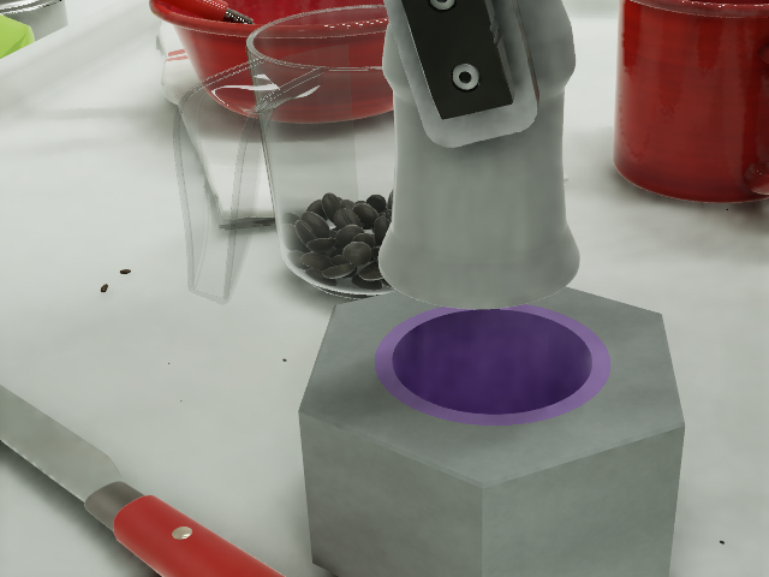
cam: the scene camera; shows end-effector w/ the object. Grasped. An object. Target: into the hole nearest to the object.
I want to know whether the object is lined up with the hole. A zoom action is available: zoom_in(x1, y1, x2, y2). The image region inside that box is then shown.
zoom_in(270, 97, 750, 577)
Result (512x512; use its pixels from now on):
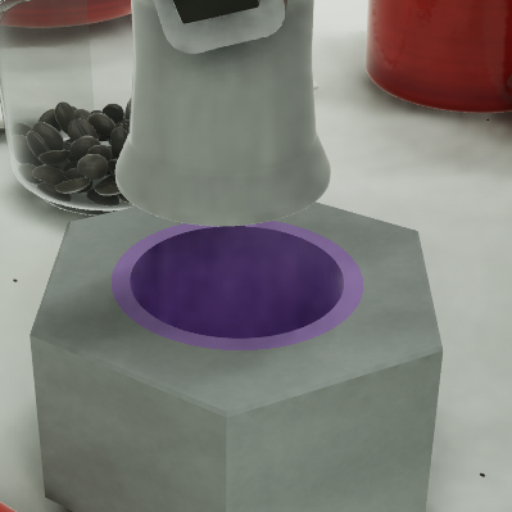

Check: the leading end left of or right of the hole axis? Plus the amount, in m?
Left, 0.0030 m

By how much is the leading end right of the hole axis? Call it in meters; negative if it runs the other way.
-0.0030

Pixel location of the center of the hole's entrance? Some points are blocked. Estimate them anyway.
(236, 277)

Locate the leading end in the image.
(222, 177)

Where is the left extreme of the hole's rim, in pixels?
(130, 276)

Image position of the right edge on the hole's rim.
(343, 278)

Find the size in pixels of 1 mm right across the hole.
4.6

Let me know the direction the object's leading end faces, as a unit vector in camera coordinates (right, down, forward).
[0.04, 0.89, 0.46]

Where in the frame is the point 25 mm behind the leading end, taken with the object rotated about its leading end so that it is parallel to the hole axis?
(222, 64)

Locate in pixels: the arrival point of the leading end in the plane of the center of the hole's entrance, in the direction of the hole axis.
(222, 275)

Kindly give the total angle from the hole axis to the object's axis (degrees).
0 degrees
